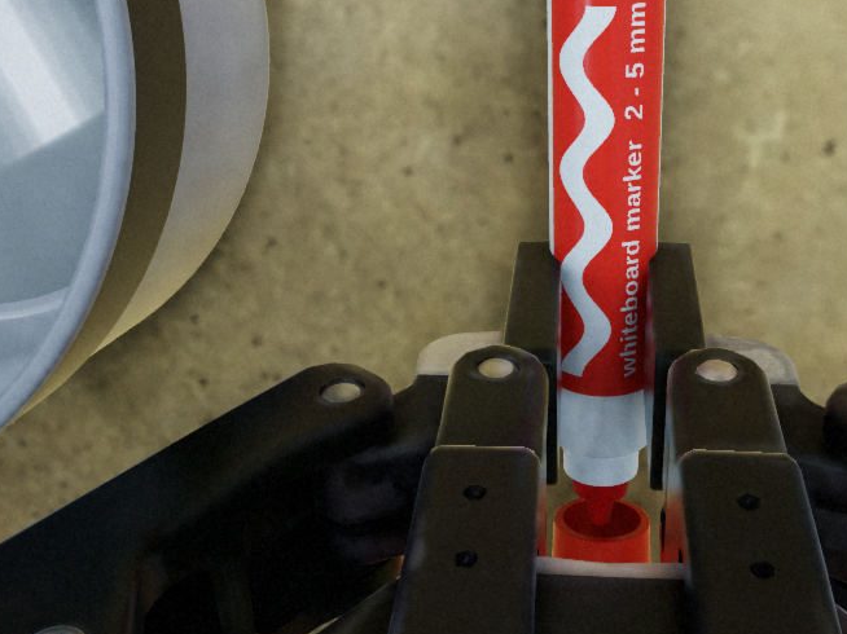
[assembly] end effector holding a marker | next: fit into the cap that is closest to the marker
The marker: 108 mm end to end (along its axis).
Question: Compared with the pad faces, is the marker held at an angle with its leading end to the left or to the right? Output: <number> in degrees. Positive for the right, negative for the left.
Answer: 0.7
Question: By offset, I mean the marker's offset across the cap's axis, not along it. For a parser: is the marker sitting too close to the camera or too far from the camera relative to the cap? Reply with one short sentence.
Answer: It is too close to the camera.
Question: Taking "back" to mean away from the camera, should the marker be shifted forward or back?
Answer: back
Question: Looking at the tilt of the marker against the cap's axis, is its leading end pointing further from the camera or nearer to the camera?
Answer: Further
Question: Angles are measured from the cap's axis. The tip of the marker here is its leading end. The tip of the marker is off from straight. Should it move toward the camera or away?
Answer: toward
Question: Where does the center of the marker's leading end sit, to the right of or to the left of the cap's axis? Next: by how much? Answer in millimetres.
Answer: Left, 0.3 mm
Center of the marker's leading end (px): (600, 519)
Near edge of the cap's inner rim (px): (601, 537)
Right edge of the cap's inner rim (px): (641, 519)
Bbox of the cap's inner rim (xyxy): [562, 499, 641, 537]
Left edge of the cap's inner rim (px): (562, 516)
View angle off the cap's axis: 62.2°
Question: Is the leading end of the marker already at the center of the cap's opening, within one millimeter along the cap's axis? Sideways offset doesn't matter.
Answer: Yes
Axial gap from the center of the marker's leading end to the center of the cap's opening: 0.5 mm
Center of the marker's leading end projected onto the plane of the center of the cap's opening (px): (599, 522)
